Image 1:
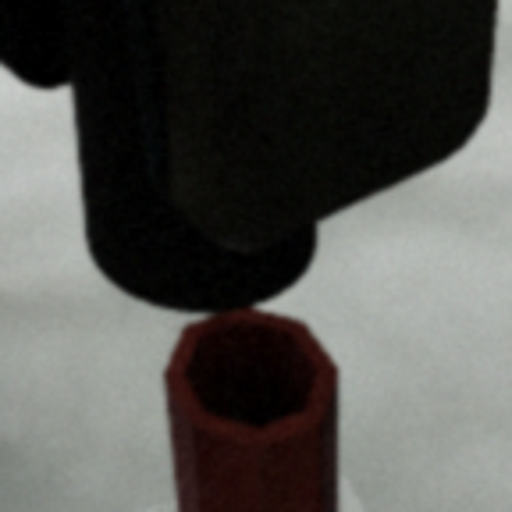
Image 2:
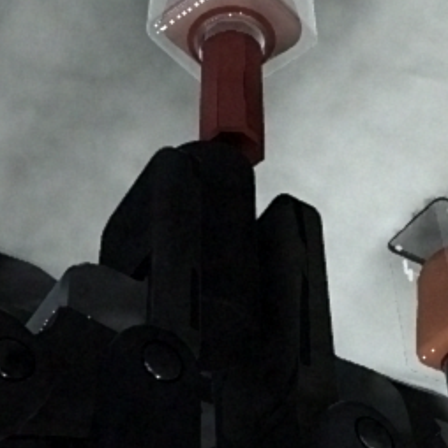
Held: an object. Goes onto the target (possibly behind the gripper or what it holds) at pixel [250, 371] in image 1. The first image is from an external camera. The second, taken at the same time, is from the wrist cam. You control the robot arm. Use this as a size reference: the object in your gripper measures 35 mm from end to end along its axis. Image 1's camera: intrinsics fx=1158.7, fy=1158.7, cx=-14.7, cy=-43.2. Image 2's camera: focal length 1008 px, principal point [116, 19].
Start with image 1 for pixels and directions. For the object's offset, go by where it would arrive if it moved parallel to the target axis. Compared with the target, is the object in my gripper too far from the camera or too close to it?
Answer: It's too far from the camera.

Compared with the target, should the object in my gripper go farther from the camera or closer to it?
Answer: It should go closer to the camera.

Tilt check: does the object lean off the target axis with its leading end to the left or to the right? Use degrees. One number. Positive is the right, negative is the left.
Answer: -2

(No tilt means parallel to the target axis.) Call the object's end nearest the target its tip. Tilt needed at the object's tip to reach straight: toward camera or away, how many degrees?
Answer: Away, 4°

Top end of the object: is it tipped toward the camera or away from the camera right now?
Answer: away
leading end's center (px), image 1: [199, 233]
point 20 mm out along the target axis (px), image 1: [240, 168]
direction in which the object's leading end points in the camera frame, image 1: [0.11, 0.88, 0.45]
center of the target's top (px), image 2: [231, 149]
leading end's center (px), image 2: [206, 175]
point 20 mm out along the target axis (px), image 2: [232, 234]
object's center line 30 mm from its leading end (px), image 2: [203, 312]
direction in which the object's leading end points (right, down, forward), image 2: [0.09, -0.55, 0.83]
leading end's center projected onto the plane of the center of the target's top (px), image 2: [207, 136]
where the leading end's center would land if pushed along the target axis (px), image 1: [206, 323]
